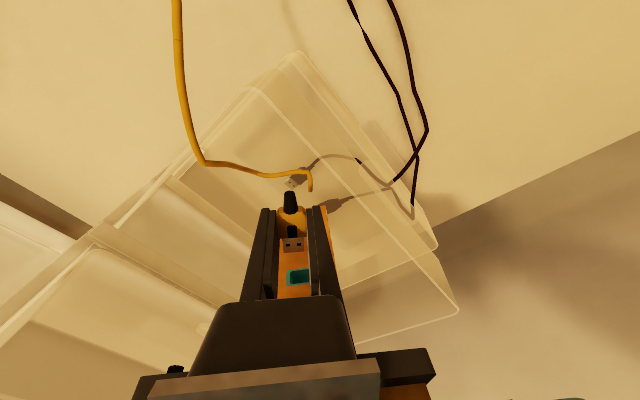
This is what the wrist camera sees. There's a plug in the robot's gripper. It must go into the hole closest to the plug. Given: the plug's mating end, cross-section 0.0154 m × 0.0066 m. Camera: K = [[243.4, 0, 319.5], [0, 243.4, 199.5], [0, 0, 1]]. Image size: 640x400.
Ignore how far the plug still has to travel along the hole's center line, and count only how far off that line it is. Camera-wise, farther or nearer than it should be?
Farther
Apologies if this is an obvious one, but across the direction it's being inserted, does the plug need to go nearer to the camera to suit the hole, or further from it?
nearer
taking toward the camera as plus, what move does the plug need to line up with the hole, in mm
+7.1 mm
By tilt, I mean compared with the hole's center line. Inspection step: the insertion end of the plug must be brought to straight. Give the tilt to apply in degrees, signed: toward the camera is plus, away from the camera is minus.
1.9°
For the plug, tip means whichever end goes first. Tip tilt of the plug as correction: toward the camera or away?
As correction, the tip should be tilted 1.9° toward the camera.
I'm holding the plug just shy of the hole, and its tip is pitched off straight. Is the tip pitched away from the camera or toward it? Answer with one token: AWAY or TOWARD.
AWAY
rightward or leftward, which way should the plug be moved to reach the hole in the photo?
rightward
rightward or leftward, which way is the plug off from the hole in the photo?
leftward
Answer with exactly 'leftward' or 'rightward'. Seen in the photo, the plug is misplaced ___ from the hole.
leftward
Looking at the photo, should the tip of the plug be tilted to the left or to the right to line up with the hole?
To the right.
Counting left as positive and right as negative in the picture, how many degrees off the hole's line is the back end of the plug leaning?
-6.4°
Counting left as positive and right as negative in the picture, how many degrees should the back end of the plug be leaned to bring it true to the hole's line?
6.4°
